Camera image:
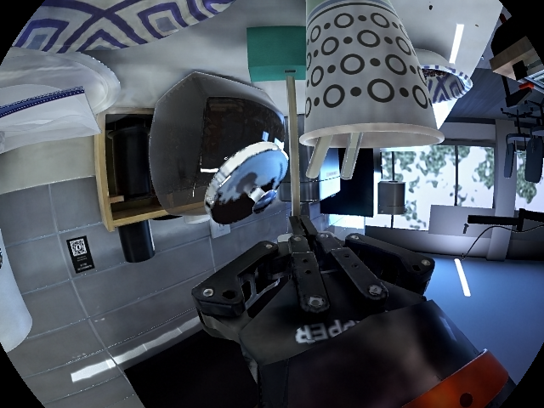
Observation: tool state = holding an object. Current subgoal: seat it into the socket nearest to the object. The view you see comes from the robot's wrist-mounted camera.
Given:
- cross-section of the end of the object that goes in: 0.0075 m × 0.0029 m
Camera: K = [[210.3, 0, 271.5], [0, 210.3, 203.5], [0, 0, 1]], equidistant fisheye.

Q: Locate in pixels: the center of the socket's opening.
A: (290, 71)
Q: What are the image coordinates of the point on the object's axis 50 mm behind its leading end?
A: (293, 132)
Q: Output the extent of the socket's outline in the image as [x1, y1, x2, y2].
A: [284, 70, 296, 72]
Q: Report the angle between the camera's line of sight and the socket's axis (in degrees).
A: 64°
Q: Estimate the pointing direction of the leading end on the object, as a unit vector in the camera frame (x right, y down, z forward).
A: [-0.04, -0.99, -0.15]
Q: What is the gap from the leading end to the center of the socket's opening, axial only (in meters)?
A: 0.0069 m
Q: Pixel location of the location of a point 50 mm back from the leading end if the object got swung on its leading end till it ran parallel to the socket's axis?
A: (294, 132)
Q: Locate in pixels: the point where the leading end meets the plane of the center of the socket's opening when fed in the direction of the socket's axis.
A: (289, 69)
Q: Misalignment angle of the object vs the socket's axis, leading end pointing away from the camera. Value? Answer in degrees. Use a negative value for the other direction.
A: +1
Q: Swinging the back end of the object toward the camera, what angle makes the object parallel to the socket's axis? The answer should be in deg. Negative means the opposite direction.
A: -1
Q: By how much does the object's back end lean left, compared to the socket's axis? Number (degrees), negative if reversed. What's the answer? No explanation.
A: +1
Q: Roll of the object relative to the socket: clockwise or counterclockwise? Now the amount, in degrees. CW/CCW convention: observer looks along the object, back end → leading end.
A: Hard to tell from this view: probably between 55° clockwise and 2° clockwise. A closer look or another angle would help.
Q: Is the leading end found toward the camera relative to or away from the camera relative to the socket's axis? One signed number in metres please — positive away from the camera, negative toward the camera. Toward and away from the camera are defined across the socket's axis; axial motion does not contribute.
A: -0.0031
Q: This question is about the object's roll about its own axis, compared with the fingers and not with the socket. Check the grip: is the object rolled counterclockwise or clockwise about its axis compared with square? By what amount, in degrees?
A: Hard to tell from this view: probably between 34° clockwise and 18° counterclockwise. A closer look or another angle would help.
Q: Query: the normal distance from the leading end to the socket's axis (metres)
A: 0.0031 m
